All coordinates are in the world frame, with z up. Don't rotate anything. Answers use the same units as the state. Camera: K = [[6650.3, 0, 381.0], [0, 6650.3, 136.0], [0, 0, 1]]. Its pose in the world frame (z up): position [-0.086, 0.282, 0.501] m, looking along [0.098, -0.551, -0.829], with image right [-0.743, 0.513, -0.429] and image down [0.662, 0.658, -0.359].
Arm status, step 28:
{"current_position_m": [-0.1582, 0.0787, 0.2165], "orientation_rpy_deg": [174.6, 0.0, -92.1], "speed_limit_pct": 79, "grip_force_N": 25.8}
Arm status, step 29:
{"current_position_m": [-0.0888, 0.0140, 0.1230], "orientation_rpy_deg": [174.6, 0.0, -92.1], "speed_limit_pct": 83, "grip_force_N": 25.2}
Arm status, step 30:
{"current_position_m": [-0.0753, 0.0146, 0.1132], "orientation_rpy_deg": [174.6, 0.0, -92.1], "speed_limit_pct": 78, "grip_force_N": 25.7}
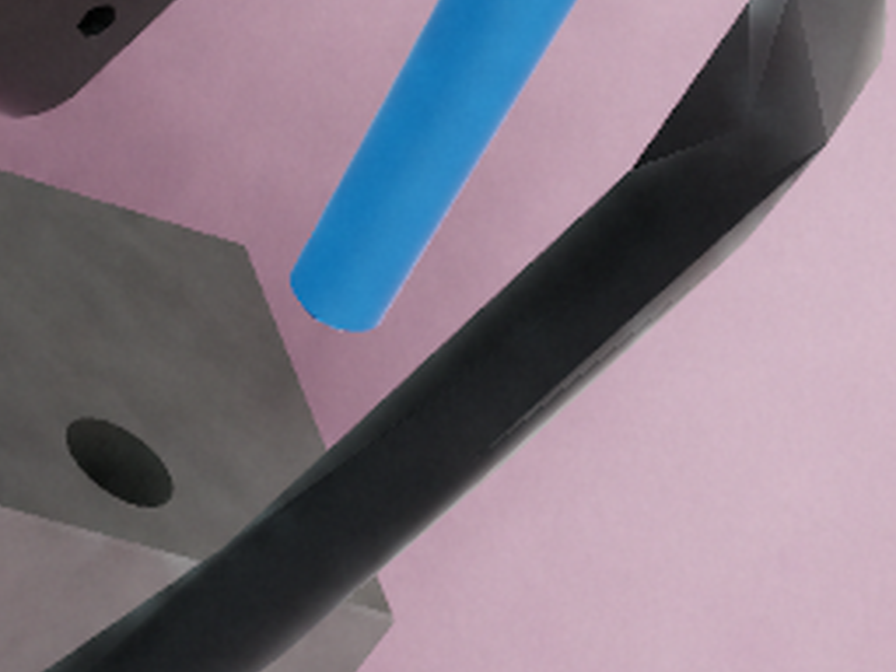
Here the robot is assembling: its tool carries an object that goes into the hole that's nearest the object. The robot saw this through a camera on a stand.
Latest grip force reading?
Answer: 25.7 N

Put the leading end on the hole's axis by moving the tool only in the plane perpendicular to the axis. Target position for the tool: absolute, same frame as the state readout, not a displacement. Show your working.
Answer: Now at [-0.0753, 0.0146, 0.1132]
Move by [0.0004, -0.0059, 0.0016]
x: -0.0753 + 0.0004 = -0.0749
y: 0.0146 - 0.0059 = 0.0087
z: 0.1132 + 0.0016 = 0.1148
Answer: [-0.0749, 0.0087, 0.1148]

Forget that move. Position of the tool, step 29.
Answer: [-0.0888, 0.0140, 0.1230]
